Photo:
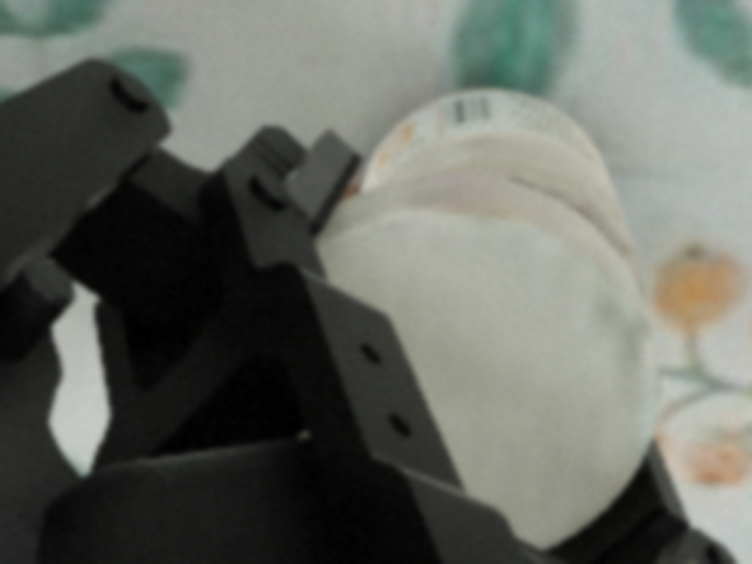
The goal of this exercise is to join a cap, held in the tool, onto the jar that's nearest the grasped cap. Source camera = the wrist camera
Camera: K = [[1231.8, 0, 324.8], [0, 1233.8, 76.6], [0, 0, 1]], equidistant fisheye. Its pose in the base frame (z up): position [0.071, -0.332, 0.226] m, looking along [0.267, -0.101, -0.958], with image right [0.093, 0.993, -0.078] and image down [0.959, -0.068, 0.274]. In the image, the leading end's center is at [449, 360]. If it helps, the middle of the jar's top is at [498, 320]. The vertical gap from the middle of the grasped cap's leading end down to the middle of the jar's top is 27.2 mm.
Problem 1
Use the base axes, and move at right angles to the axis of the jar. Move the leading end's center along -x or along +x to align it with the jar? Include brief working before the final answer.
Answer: Move right ≈ 7.6 mm, along [-0.02, 1.00, 0.00]
Move farther from the camera ≈ 8.5 mm, along [1.00, 0.02, 0.00]
x: 7.6 × -0.02 + 8.5 × 1.0 = 8.3 mm
Final answer: +x
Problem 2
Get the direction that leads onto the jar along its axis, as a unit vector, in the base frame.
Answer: [0.00, 0.00, -1.00]
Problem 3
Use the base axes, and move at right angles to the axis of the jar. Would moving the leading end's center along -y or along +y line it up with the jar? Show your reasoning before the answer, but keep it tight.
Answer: Move right ≈ 7.6 mm, along [-0.02, 1.00, 0.00]
Move farther from the camera ≈ 8.5 mm, along [1.00, 0.02, 0.00]
y: 7.6 × 1.0 + 8.5 × 0.02 = 7.8 mm
Final answer: +y
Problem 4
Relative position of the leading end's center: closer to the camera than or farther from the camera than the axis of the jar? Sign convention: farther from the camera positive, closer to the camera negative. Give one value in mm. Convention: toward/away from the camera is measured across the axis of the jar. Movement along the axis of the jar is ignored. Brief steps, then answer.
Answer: Leading end at [449, 360], jar at [498, 320]
Gap along the axis ≈ 27.2 mm
Pushed straight on, it lands at [446, 276]
Its miss has a component of 48.3 px closer to the camera
Scale that way ≈ 5.66 px/mm
Offset = 48.3 / 5.66 = 8.5 mm
Final answer: -8.5
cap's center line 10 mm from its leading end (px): [449, 398]
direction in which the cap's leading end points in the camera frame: [0.09, -0.28, 0.96]
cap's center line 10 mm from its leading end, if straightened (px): [450, 397]
